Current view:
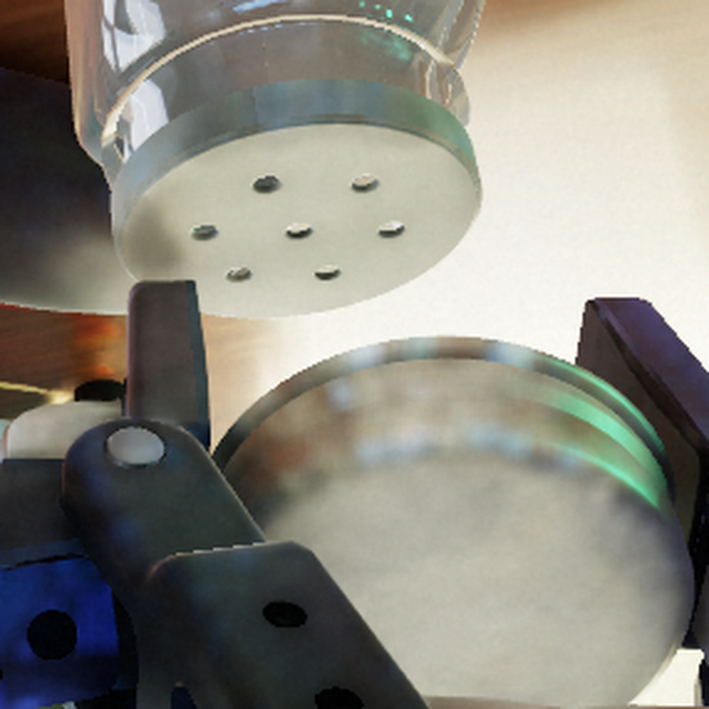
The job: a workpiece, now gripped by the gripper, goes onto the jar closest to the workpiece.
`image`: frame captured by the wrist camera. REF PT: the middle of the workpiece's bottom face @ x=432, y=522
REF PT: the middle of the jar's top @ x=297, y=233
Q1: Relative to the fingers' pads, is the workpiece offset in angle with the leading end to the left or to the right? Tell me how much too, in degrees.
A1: 0 degrees

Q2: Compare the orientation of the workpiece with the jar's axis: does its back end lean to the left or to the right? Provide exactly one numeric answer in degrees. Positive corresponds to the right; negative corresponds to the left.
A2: -1

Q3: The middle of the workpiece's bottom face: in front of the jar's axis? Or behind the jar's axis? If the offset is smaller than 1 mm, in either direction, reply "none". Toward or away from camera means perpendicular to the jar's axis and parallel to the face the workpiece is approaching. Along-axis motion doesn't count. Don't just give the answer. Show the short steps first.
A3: Leading end at x=432, y=522, jar at x=297, y=233
Gap along the axis ≈ 35.5 mm
Pushed straight on, it lands at x=362, y=208
Its miss has a component of 12.0 px toward the viewer
Scale that way ≈ 4.53 px/mm
Offset = 12.0 / 4.53 = 2.6 mm
Final answer: in front

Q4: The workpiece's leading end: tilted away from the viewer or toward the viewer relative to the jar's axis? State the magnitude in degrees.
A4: away, 25 degrees
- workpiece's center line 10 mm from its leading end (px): x=450, y=605
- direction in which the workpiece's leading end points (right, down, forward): [0.02, -0.60, 0.80]
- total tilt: 25 degrees
